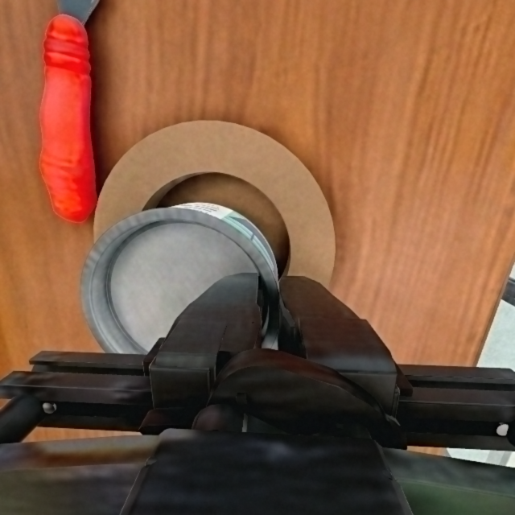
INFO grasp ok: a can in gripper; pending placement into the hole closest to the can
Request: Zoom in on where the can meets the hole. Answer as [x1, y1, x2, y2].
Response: [70, 150, 360, 440]
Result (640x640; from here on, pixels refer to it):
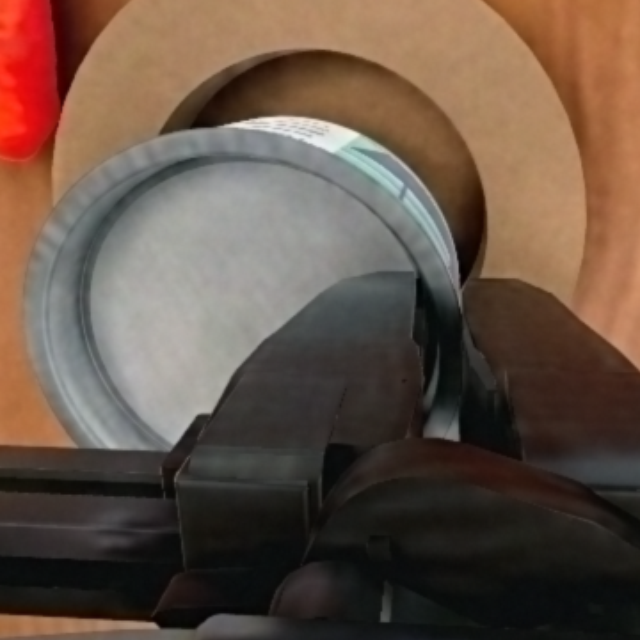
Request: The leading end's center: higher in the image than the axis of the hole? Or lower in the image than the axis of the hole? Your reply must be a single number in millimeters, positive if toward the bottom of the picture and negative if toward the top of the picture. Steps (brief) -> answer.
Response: Leading end at (294, 281), hole at (312, 230)
Gap along the axis ≈ 1.9 mm
Pushed straight in, it lands at (297, 278)
Its miss has a component of 48.3 px toward the bottom of the picture
Scale that way ≈ 4.76 px/mm
Offset = 48.3 / 4.76 = 10.1 mm
So: +10.1
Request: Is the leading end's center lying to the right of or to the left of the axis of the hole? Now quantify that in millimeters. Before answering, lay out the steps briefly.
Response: Leading end at (294, 281), hole at (312, 230)
Gap along the axis ≈ 1.9 mm
Pushed straight in, it lands at (297, 278)
Its miss has a component of 17.5 px left
Scale that way ≈ 4.94 px/mm
Offset = 17.5 / 4.94 = 3.5 mm
So: Left, 3.5 mm
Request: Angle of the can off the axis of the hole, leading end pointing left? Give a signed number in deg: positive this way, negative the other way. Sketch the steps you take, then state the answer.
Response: Leading end at (294, 281)
30 mm back along its center line: (243, 349)
If it were straight, that would be at (243, 350)
The difference has a component of 0.2 px right
At about 6.47 px/mm, that's 0.2 / 6.47 = 0.0 mm
Its back end leans asin(0.0 / 30) = 0° that way
So: 0
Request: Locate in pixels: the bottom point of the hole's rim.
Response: (319, 385)
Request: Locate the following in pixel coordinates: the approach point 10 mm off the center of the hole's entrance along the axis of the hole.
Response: (299, 244)
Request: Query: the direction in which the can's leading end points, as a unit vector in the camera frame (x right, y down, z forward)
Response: [0.07, -0.28, 0.96]
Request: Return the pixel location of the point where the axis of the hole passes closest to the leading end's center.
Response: (309, 232)
